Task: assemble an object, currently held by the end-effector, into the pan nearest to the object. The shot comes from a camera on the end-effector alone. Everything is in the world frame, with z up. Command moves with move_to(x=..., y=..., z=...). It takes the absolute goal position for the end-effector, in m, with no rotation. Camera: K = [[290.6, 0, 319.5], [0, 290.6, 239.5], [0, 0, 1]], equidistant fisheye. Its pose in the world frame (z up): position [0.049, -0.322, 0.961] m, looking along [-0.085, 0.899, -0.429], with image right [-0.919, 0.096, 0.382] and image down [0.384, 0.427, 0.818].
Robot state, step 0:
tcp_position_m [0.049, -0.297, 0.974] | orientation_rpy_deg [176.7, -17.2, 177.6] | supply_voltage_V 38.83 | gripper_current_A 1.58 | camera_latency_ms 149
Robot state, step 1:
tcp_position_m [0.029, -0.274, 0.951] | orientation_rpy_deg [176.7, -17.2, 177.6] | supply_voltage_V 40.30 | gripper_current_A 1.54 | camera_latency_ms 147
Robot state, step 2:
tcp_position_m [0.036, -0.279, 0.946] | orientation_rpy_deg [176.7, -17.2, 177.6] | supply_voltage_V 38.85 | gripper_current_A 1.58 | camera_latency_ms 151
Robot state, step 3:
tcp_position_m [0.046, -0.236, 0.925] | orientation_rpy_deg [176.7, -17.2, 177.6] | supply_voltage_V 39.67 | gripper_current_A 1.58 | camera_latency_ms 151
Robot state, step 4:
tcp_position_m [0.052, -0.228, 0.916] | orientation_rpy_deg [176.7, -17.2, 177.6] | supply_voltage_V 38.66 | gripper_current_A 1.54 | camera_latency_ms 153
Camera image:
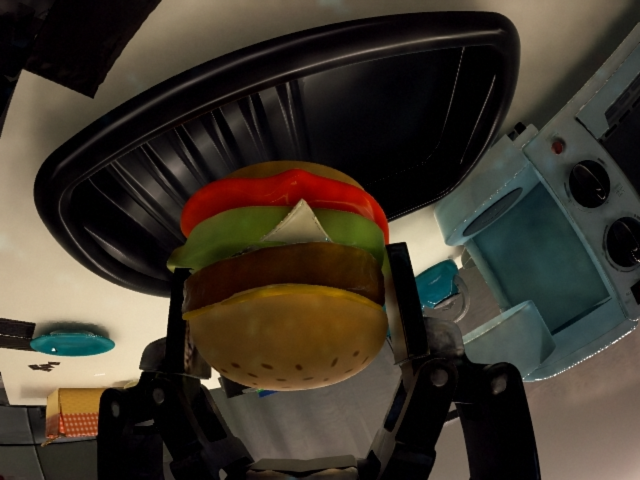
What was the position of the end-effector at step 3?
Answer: [0.046, -0.236, 0.925]
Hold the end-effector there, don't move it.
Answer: move_to(x=0.052, y=-0.228, z=0.916)
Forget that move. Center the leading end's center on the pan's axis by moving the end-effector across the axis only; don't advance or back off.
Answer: move_to(x=0.031, y=-0.213, z=0.916)
